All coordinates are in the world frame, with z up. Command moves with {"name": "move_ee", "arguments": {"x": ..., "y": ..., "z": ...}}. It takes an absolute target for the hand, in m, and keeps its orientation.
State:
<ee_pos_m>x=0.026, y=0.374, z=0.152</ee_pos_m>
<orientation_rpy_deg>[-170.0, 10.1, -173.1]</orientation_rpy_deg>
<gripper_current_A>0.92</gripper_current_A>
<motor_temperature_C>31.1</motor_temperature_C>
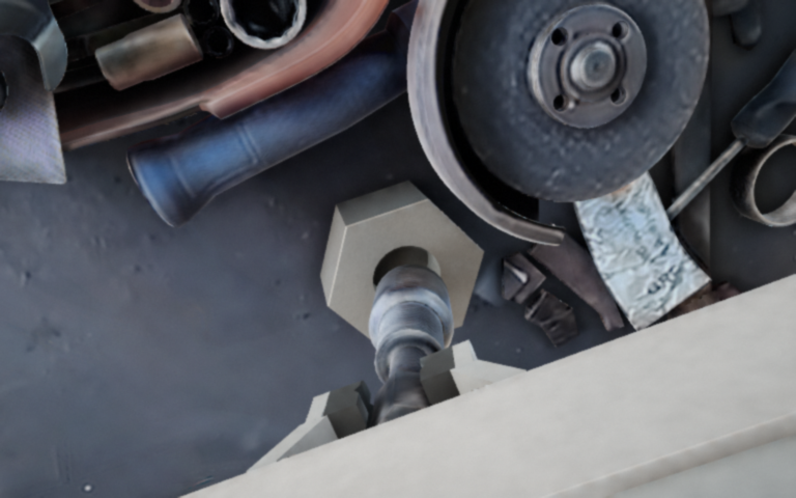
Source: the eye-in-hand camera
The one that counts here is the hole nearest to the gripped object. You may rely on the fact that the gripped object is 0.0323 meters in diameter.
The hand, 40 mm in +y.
{"name": "move_ee", "arguments": {"x": 0.026, "y": 0.414, "z": 0.152}}
